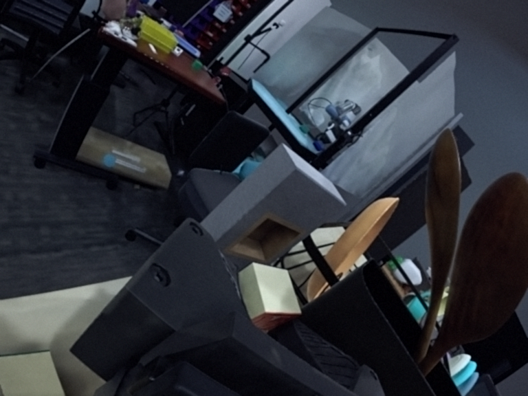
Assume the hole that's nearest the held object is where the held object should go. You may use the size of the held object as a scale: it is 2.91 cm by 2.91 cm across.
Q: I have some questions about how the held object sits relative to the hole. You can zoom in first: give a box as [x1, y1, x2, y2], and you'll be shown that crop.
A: [130, 130, 340, 340]
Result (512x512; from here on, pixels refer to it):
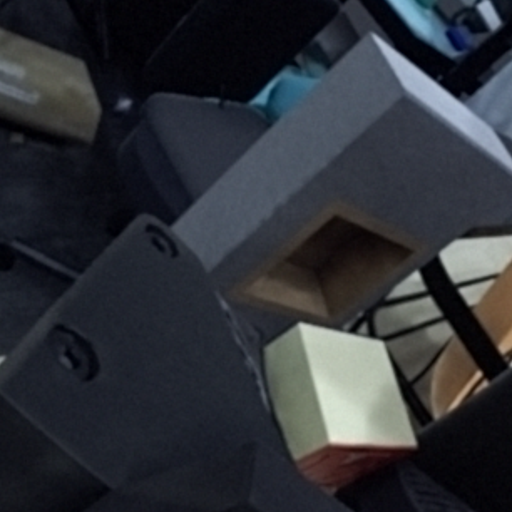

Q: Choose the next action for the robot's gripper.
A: Tilt the held object's rear end 3.3° right and 2.0° toward the camera, pivoting on its leading end. Roll it 2.8° clockwise, as seen from its rear end. Move the held object 14.0 mm right and 5.2 mm toward the camera. Then guide it straight in.

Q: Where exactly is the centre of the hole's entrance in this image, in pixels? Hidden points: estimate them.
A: (332, 272)

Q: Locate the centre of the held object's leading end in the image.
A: (302, 357)

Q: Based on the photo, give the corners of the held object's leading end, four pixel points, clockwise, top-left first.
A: (221, 374), (298, 319), (382, 338), (306, 387)

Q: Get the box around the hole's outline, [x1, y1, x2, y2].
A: [243, 213, 416, 318]

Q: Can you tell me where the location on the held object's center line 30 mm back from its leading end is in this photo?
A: (332, 470)

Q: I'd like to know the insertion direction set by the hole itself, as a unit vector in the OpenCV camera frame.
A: [-0.29, -0.69, 0.66]

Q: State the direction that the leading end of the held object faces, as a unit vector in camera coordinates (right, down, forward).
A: [-0.24, -0.73, 0.64]

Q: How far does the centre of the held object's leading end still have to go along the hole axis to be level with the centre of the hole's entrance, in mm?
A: 17.7 mm

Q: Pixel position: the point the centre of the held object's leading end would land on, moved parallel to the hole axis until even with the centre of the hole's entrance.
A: (284, 299)

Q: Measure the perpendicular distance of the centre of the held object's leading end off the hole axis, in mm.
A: 15.0 mm
